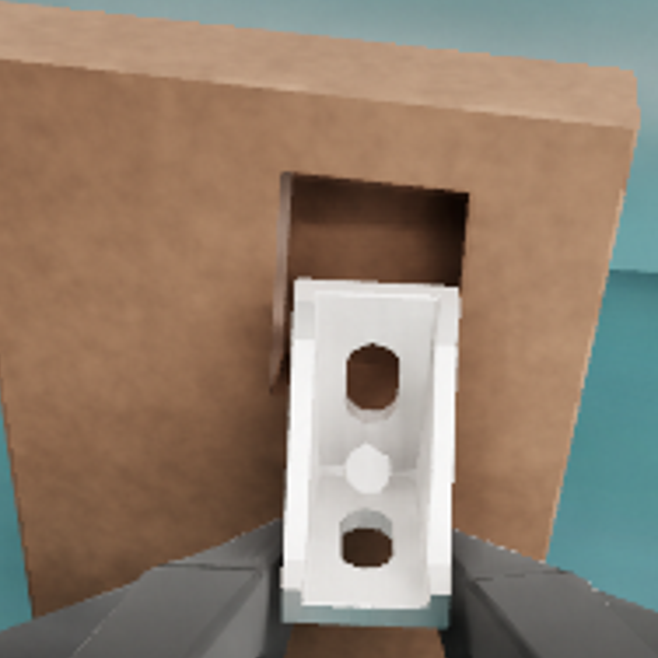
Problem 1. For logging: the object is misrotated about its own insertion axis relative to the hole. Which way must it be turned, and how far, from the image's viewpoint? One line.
clockwise 2 degrees
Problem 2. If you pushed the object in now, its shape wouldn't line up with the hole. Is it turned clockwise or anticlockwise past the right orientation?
It's turned anticlockwise past it.
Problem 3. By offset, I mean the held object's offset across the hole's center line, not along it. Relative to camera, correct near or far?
Near
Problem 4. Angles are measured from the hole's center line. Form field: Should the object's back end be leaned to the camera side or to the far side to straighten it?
The back end should be leaned 2° to the far side.
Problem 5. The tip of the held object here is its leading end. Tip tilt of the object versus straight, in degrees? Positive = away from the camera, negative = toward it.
+2°
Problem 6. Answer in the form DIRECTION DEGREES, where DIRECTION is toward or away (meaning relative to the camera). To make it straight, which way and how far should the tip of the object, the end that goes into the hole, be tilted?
toward 2
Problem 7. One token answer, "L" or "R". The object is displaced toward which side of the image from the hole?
R
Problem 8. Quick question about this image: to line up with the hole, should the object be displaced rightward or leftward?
It should be displaced leftward.
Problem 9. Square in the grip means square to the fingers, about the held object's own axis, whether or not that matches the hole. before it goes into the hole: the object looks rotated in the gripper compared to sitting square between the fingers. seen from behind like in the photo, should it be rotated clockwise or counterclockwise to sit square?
counterclockwise
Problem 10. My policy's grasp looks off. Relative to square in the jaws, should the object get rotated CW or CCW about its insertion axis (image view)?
CCW
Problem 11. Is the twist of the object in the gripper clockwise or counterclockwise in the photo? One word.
clockwise
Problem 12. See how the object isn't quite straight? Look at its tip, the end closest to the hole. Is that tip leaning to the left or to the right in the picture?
Left
